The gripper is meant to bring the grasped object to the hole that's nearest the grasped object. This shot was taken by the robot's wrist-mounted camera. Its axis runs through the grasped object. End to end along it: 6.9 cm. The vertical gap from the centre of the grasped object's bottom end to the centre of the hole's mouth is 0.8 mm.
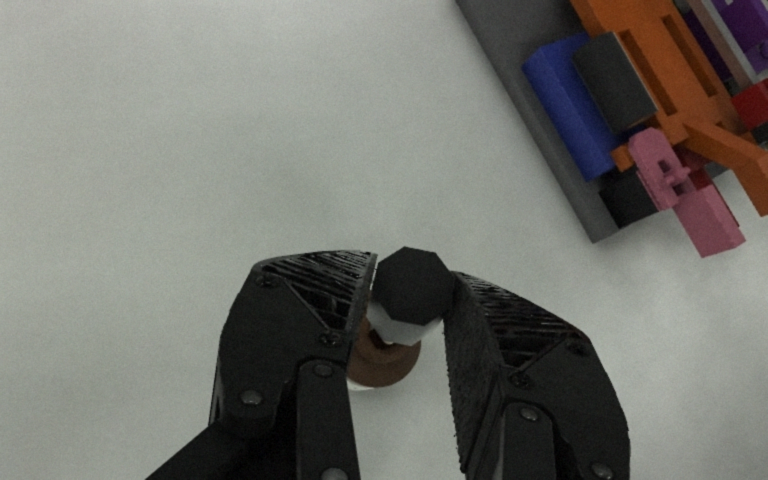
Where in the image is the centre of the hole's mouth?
(386, 333)
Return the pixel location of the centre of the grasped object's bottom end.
(388, 339)
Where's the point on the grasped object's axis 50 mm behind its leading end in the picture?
(405, 304)
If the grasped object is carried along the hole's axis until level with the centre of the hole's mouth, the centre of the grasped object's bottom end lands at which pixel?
(387, 339)
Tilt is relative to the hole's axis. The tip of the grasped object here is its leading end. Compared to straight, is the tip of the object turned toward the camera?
No
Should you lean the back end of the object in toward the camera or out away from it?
away
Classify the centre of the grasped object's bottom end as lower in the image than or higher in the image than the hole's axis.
lower
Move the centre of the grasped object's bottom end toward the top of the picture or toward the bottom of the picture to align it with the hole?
up
